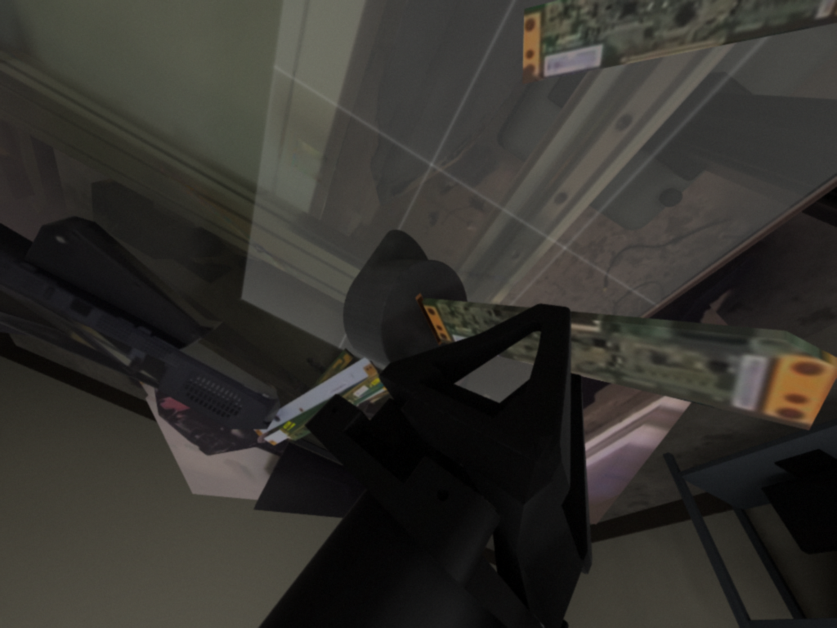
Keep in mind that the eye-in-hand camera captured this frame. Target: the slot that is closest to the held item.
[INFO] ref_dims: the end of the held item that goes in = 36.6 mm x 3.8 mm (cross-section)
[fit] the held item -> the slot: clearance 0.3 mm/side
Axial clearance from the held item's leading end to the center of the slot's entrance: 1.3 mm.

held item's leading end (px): (433, 321)
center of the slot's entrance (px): (430, 320)
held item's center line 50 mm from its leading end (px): (500, 332)
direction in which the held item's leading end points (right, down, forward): [-0.70, -0.11, 0.71]
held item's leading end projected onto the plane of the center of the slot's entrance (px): (432, 320)
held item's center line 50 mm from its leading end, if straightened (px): (498, 335)
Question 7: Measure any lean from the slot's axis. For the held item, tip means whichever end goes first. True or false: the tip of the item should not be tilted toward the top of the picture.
False
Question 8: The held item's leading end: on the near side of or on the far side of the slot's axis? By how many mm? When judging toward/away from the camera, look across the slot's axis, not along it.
far side, 1.9 mm
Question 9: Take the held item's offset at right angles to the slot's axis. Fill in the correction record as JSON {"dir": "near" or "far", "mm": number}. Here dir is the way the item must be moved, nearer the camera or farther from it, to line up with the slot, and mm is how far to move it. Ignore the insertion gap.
{"dir": "near", "mm": 1.9}
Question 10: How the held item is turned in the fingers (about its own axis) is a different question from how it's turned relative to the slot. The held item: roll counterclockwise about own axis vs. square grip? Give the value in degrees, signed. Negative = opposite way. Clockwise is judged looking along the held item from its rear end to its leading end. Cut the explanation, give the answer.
0
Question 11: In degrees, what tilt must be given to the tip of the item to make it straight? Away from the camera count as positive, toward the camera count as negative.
+2°
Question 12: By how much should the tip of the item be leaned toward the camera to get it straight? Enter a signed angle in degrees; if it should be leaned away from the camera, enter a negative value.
-2°
